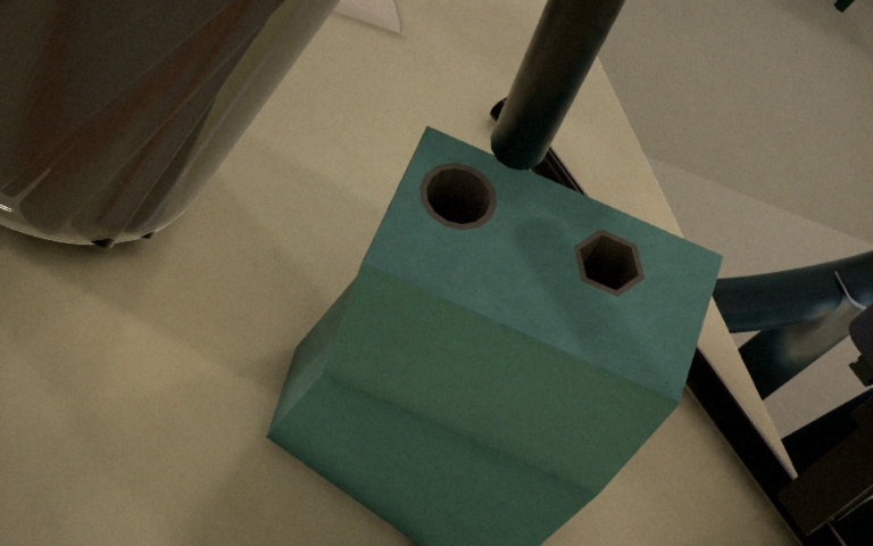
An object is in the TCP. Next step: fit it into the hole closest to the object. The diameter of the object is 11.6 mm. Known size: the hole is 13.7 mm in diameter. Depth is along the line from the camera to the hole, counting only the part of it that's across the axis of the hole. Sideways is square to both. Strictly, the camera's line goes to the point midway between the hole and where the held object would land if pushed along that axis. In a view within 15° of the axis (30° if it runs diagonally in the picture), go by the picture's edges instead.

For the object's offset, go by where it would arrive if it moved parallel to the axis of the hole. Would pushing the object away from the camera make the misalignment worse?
Yes
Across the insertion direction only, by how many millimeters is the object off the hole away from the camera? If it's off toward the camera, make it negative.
+4.0 mm
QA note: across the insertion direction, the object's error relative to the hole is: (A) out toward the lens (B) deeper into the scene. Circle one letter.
B
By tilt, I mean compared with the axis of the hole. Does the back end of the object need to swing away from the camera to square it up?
Yes
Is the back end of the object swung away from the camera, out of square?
No
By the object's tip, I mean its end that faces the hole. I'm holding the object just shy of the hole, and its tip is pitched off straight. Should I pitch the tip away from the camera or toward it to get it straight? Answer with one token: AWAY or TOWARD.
TOWARD
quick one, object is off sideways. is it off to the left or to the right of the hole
to the right
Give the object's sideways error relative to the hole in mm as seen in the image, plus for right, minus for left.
+6.8 mm
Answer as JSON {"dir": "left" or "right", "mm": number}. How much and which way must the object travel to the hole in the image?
{"dir": "left", "mm": 6.8}
